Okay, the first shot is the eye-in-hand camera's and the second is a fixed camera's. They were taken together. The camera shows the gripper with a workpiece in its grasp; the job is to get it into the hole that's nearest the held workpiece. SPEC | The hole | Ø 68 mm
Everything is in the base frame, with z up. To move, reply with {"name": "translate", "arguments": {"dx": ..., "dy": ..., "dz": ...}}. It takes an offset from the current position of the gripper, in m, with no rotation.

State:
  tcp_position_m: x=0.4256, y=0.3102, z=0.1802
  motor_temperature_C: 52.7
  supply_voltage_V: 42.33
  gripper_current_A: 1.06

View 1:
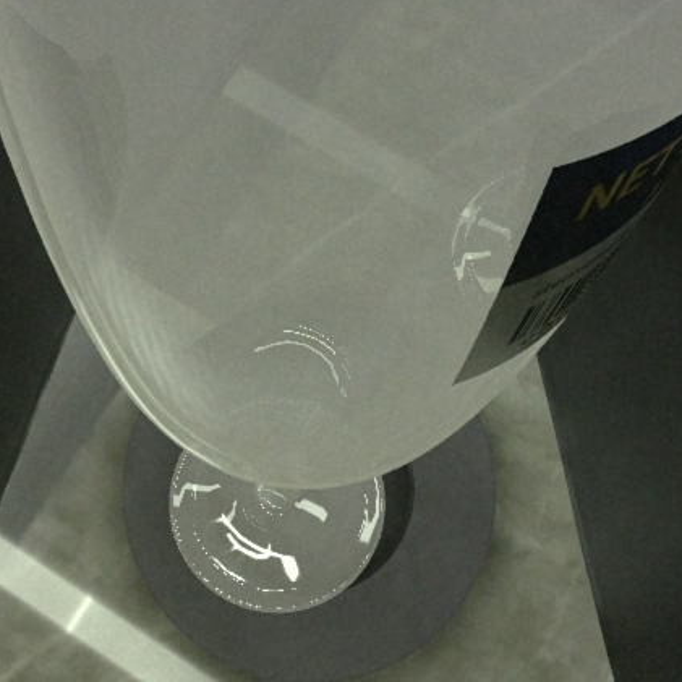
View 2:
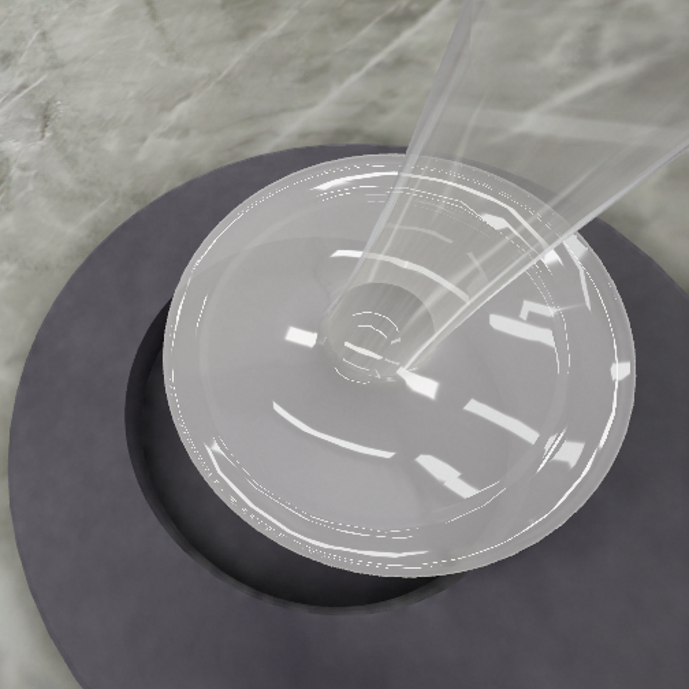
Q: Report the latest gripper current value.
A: 1.06 A
